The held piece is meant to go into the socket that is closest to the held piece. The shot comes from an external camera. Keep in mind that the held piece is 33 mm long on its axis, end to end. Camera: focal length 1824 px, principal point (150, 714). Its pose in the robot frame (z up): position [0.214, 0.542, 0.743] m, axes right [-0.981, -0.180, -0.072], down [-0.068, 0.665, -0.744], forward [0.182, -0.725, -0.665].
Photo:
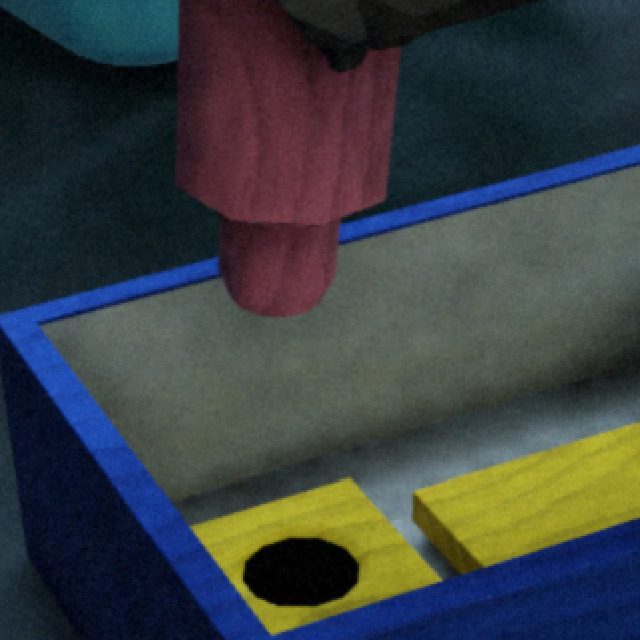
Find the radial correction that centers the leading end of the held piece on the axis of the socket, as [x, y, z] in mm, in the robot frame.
[-1.6, -0.5, 0.0]
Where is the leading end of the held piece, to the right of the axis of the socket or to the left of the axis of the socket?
left
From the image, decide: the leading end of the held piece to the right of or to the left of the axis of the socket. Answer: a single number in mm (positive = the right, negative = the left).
-2
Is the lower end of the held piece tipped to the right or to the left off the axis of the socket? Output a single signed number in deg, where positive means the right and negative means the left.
-5
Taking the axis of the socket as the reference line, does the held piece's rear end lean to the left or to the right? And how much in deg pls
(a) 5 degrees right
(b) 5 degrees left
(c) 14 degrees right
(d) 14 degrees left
a
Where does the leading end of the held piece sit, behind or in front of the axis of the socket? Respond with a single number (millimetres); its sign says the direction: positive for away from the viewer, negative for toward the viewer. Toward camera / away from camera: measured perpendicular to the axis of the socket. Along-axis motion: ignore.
0
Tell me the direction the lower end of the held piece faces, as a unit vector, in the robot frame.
[0.08, 0.00, -1.00]
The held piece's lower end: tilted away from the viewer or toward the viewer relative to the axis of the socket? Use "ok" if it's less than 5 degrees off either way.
ok
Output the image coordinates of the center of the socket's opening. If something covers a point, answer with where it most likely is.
(300, 563)
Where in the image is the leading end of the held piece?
(275, 296)
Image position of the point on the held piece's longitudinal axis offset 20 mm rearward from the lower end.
(289, 69)
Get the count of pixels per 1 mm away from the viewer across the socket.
6.3
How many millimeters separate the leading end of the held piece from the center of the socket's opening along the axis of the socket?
29 mm
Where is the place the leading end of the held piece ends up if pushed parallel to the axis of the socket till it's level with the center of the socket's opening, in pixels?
(283, 566)
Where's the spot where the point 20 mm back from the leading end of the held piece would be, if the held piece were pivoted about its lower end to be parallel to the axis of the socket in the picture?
(268, 69)
